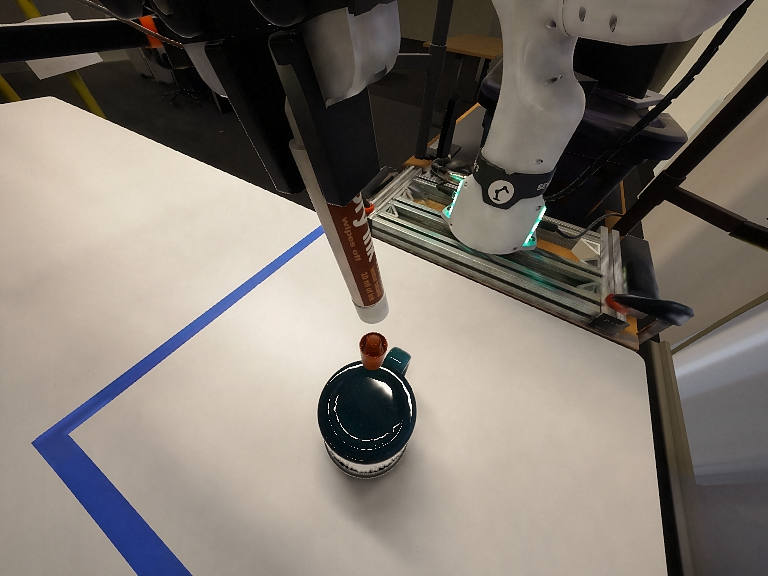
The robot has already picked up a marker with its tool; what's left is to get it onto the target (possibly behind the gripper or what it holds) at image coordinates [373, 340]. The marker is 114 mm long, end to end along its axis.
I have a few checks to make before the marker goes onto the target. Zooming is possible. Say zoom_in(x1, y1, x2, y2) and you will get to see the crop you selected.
zoom_in(320, 260, 430, 370)
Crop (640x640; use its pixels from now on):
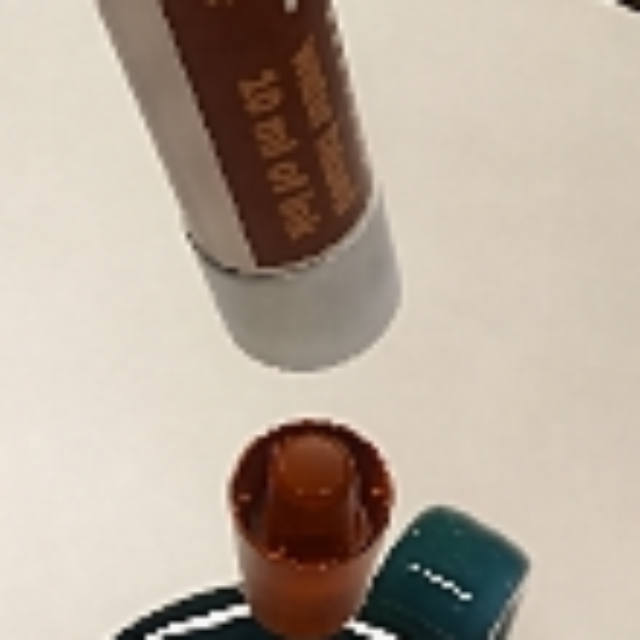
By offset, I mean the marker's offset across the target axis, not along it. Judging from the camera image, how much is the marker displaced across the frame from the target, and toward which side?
2 mm toward the left
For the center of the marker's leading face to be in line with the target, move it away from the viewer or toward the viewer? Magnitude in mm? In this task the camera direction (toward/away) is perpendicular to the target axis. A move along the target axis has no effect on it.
toward, 7 mm
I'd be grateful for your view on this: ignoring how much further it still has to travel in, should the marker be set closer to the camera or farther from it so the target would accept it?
closer
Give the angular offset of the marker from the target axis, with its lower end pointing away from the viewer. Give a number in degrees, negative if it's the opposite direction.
2
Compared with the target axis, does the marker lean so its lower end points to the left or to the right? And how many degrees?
right, 13°
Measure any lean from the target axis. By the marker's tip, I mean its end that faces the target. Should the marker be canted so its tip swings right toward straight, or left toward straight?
Left
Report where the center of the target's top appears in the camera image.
(313, 466)
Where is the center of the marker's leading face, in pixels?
(311, 293)
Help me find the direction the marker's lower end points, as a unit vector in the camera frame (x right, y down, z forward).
[0.15, 0.62, 0.77]
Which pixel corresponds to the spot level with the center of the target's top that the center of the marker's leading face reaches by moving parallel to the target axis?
(303, 410)
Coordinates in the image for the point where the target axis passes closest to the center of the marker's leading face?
(323, 352)
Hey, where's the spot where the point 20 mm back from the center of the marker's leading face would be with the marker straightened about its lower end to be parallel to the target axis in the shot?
(321, 161)
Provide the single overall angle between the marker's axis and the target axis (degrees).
13°
